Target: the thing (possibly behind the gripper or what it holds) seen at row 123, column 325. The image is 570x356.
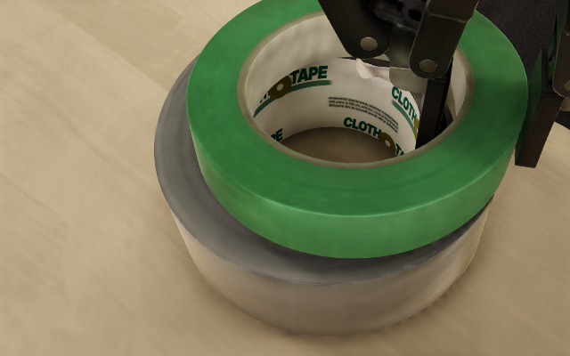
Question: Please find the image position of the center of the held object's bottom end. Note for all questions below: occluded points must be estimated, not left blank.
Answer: (350,125)
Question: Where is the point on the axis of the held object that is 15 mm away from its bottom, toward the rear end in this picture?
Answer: (351,98)
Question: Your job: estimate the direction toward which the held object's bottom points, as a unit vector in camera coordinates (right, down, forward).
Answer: [0.06, 0.60, 0.80]
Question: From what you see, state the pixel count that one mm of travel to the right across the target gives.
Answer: 2.5
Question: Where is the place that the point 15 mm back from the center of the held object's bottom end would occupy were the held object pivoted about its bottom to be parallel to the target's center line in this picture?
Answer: (350,99)
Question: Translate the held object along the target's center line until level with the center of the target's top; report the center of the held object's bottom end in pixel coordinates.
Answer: (350,138)
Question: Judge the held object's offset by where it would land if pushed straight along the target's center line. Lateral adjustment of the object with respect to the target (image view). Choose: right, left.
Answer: Left
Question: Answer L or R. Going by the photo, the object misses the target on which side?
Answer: R
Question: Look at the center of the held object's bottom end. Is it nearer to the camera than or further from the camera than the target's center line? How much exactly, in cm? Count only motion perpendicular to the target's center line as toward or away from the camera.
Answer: 0.80 cm nearer
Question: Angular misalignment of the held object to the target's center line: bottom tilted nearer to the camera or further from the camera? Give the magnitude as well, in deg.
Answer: 3° nearer
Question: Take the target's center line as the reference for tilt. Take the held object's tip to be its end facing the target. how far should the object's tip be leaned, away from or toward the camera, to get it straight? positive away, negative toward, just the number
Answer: +3°
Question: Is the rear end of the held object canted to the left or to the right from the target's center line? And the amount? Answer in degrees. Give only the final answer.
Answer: 1° right
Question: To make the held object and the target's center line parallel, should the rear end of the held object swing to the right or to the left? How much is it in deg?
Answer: 1° left
